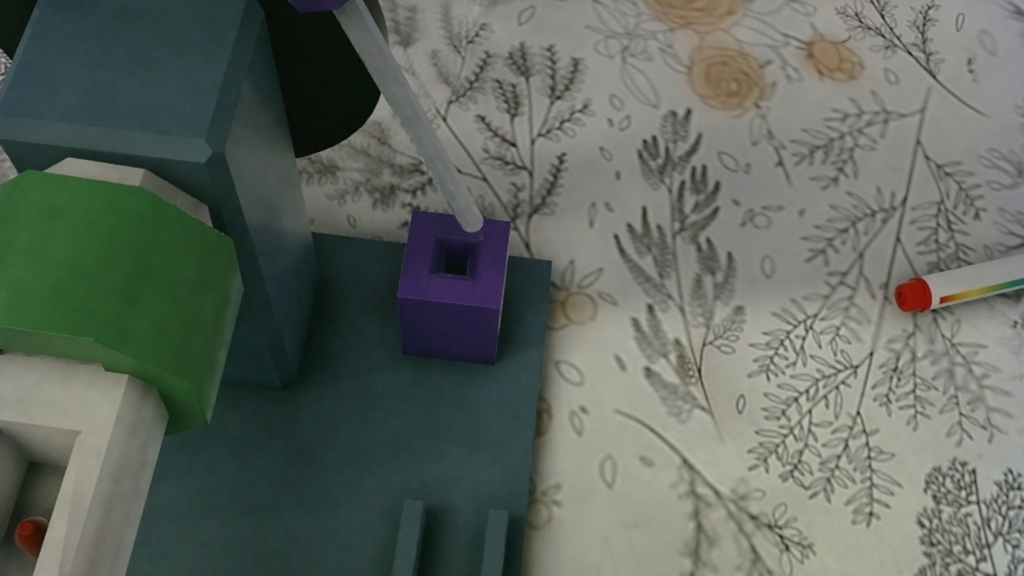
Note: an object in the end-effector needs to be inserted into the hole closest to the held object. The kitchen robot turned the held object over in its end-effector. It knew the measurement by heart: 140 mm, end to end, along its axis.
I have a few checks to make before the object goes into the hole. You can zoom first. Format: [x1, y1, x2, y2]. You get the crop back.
[360, 100, 620, 360]
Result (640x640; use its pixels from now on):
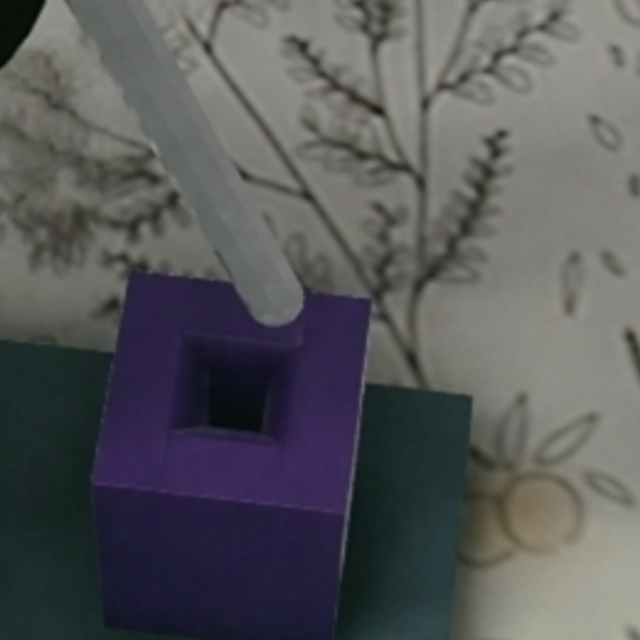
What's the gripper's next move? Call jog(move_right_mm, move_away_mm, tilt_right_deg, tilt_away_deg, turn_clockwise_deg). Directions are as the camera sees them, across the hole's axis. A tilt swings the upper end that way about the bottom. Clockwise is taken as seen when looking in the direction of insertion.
jog(-4.4, 6.0, 18, 2, 0)
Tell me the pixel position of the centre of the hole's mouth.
(234, 388)
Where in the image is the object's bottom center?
(282, 311)
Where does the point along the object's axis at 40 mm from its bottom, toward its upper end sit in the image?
(144, 71)
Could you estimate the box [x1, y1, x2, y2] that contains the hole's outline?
[173, 335, 295, 442]
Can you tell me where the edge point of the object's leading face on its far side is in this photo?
(282, 288)
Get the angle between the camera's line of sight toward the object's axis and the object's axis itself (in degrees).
34°
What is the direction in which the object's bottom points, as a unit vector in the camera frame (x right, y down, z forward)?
[0.25, 0.43, 0.87]
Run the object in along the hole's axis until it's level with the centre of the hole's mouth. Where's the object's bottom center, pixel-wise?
(276, 440)
